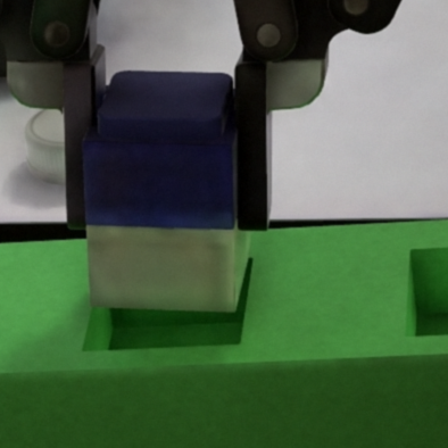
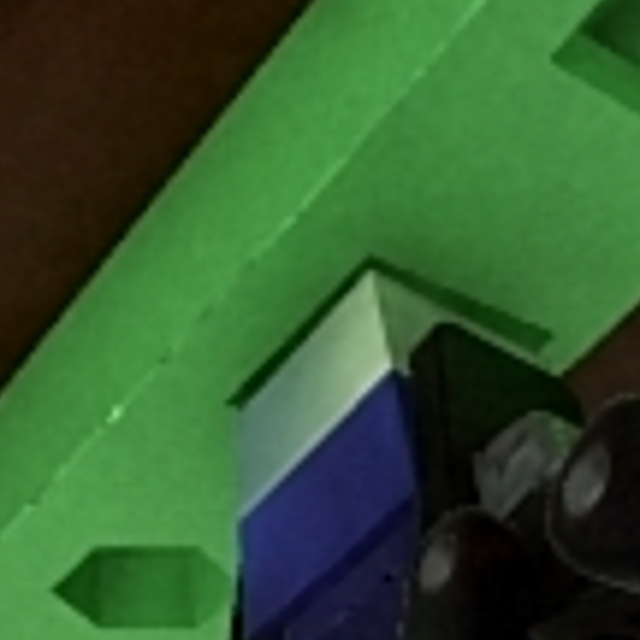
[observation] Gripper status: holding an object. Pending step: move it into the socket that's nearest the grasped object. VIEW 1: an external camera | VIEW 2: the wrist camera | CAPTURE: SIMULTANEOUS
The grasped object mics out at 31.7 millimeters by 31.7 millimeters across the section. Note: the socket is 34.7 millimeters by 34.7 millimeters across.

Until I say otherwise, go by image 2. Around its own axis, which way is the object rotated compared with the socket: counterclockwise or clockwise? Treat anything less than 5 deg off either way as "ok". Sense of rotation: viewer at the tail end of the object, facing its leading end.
ok

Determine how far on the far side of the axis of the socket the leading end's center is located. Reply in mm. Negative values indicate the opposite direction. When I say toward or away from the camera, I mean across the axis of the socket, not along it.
-2.2

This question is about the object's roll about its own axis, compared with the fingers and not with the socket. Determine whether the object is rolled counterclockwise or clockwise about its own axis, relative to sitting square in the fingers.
Clockwise

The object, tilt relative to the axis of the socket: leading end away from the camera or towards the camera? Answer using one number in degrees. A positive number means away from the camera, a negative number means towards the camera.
+8

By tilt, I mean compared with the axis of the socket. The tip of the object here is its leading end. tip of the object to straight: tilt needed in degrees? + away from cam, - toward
-8°
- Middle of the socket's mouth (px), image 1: x=169, y=303
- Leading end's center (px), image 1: x=172, y=277
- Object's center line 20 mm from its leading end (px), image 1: x=169, y=195
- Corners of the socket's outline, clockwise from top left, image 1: x=102, y=265, x=253, y=257, x=240, y=344, x=81, y=351
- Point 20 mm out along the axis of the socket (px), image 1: x=157, y=226
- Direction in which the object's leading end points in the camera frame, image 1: [0.04, 0.91, 0.41]
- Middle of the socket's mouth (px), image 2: x=391, y=371
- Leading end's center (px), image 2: x=391, y=391
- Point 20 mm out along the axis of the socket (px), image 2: x=417, y=481
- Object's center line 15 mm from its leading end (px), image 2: x=407, y=466
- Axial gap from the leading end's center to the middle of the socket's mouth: 5.4 mm
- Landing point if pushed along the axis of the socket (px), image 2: x=385, y=363
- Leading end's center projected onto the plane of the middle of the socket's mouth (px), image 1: x=175, y=298
